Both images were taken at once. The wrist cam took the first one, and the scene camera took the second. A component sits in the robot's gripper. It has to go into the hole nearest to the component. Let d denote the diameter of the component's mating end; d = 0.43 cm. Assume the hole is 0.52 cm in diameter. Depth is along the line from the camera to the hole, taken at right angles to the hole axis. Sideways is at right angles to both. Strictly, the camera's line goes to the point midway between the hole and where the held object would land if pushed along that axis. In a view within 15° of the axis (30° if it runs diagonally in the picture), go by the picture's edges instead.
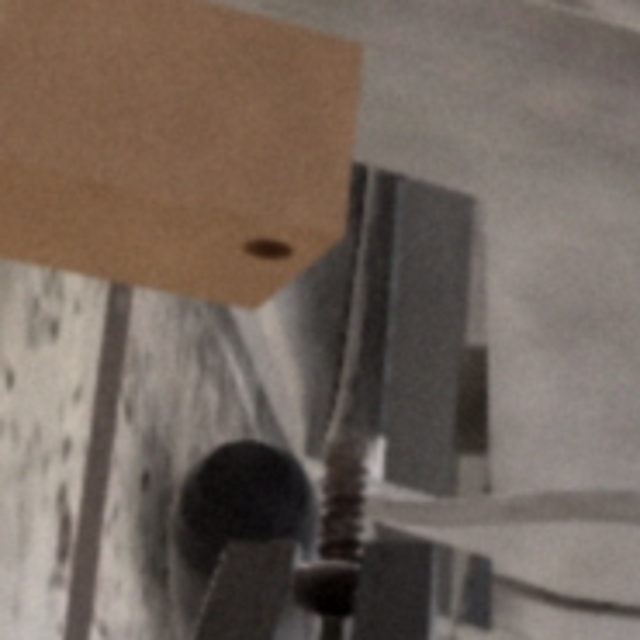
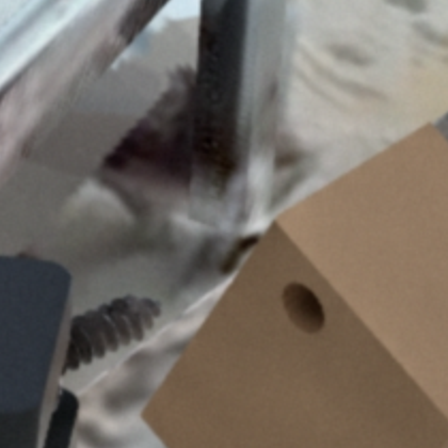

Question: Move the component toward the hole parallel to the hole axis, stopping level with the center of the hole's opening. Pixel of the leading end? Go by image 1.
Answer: [364, 251]
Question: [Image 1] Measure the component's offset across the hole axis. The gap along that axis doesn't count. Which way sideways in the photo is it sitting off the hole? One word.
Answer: right
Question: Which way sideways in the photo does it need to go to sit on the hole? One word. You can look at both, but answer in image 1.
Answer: left
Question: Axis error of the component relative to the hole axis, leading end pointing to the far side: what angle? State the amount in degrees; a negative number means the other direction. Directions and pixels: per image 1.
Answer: +8
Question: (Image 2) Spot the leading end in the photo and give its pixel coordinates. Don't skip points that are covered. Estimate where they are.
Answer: [158, 306]
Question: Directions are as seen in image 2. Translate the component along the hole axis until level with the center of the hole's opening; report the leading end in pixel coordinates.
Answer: [302, 217]
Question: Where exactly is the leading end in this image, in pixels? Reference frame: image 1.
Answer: [348, 433]
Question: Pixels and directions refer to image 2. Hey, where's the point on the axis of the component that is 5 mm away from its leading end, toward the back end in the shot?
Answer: [112, 326]
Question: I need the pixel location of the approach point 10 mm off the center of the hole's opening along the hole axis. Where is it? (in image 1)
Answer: [256, 343]
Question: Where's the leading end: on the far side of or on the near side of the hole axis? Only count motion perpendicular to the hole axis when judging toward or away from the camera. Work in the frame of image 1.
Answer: Near side
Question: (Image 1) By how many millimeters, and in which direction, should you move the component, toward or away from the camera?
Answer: 2 mm away from the camera
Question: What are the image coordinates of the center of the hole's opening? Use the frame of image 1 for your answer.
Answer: [268, 249]
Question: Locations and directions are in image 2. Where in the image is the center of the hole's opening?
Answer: [303, 308]
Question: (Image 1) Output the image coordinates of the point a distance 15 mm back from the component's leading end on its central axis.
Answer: [335, 589]
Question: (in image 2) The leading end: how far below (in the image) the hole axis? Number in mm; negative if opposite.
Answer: -7
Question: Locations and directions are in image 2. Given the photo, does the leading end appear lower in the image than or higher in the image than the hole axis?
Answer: Higher
